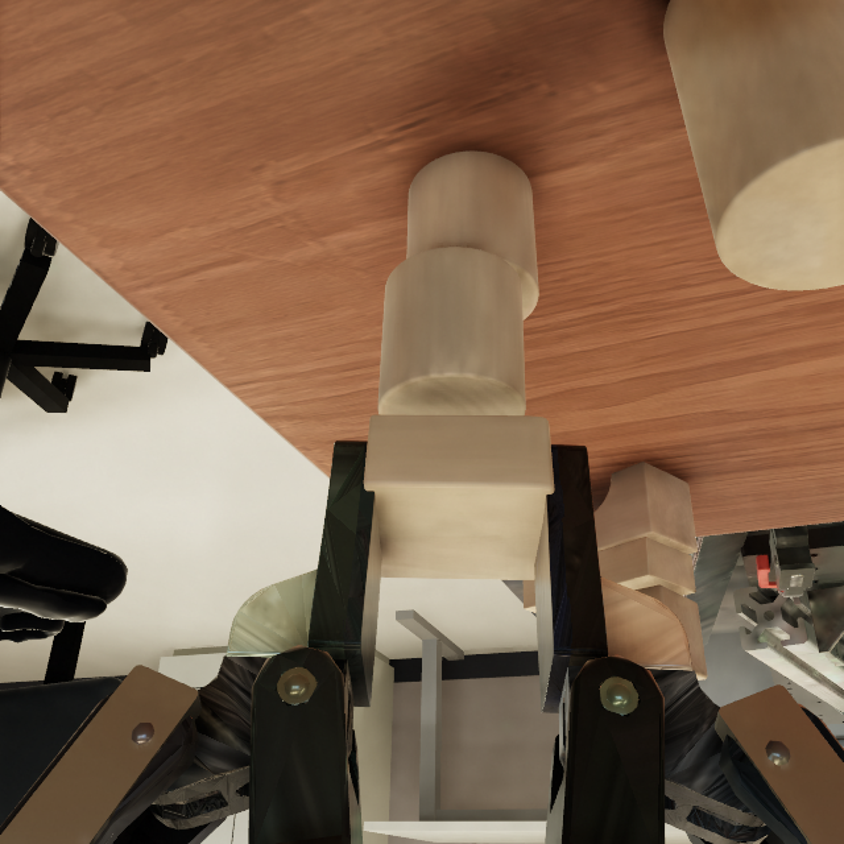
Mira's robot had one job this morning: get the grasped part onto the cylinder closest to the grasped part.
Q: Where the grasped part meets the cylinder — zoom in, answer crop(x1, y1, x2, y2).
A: crop(290, 170, 670, 550)
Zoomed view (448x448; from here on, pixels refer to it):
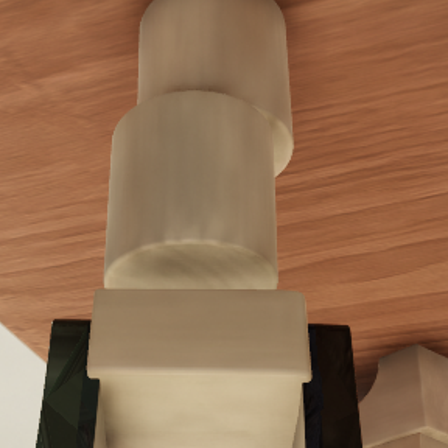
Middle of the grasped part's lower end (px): [200, 350]
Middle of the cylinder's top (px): [189, 287]
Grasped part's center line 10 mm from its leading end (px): [200, 405]
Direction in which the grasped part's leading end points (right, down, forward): [0.03, -0.76, 0.65]
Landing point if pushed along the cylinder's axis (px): [200, 262]
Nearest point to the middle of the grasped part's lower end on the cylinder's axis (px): [189, 372]
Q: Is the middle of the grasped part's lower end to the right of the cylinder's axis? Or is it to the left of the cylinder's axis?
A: Right
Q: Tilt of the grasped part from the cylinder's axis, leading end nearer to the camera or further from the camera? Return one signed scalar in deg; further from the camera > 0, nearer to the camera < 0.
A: 12
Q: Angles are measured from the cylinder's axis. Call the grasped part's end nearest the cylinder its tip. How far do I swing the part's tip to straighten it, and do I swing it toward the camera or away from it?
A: 12°, toward the camera
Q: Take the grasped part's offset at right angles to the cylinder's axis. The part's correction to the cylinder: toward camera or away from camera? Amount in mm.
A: Away from camera, 8.1 mm.
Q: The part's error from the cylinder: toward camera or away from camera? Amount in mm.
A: Toward camera, 8.1 mm.
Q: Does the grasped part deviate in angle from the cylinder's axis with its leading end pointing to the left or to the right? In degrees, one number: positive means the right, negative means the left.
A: 0
